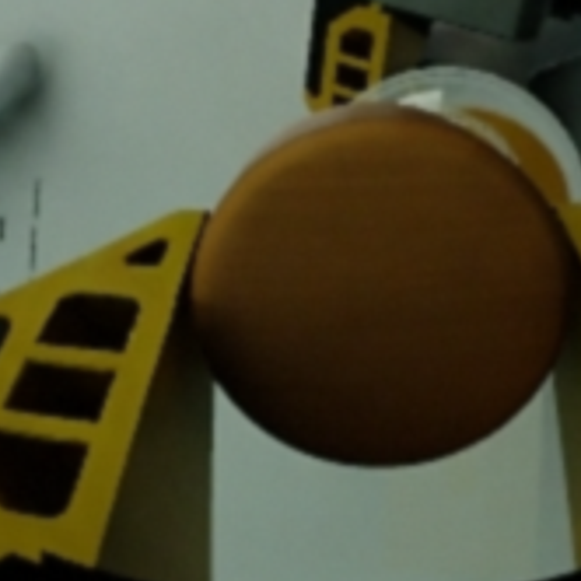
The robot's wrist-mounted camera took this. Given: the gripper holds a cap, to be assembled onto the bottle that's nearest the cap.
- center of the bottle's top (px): (415, 203)
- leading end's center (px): (374, 253)
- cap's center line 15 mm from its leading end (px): (380, 283)
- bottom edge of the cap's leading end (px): (372, 389)
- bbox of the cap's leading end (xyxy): [219, 101, 526, 389]

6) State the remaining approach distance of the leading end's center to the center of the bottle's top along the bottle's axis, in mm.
Can't tell exactly when looking along the axis: probably 4 to 18 mm. A side view would settle it.
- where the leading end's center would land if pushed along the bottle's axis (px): (387, 251)

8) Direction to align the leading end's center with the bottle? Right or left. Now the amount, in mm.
4.8 mm right

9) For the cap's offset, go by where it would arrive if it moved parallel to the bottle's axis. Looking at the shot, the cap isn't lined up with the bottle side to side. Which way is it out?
Left

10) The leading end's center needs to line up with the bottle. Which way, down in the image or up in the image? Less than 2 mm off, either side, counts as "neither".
up

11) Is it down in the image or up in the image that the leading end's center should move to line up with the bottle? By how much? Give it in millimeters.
8.5 mm up

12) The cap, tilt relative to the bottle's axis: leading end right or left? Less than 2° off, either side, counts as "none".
left

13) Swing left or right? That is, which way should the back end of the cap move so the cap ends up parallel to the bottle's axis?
left

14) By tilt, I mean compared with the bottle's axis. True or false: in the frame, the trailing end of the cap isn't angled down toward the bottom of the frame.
False

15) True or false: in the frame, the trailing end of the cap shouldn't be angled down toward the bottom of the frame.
True
